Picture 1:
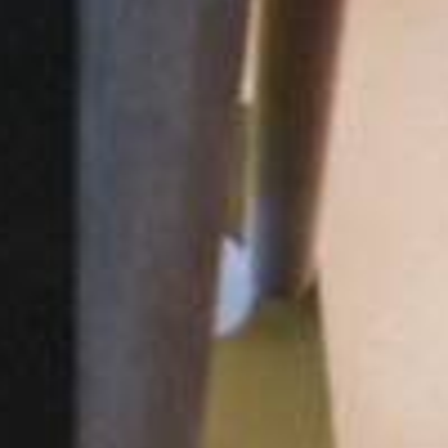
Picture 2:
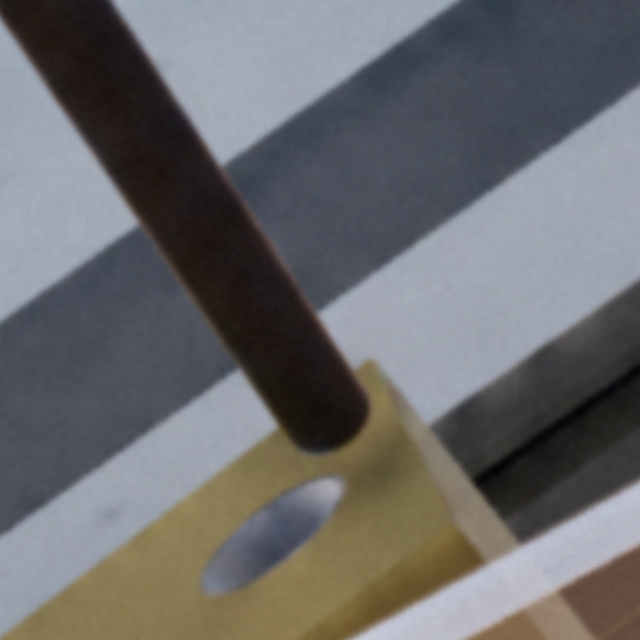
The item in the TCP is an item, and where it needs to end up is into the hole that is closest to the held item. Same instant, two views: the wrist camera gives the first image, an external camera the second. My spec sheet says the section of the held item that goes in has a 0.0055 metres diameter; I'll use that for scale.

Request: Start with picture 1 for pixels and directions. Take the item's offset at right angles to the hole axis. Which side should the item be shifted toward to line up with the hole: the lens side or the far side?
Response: the far side
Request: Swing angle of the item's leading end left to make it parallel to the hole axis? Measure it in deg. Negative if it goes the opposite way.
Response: -4.3
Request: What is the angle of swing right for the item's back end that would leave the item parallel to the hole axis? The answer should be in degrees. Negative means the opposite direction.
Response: -4.3
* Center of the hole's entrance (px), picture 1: (190, 284)
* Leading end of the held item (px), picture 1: (277, 277)
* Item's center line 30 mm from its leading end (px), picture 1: (298, 53)
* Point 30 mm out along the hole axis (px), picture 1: (162, 54)
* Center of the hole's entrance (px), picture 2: (272, 534)
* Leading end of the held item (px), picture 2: (342, 437)
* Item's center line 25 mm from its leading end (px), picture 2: (92, 63)
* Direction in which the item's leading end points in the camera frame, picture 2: [0.51, 0.80, 0.32]
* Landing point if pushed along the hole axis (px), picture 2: (369, 471)
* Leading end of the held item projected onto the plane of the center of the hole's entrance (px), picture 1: (279, 293)
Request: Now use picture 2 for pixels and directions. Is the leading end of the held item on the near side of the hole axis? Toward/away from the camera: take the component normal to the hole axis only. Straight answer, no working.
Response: Yes
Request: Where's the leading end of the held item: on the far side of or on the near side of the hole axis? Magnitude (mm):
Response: Near side, 1.8 mm
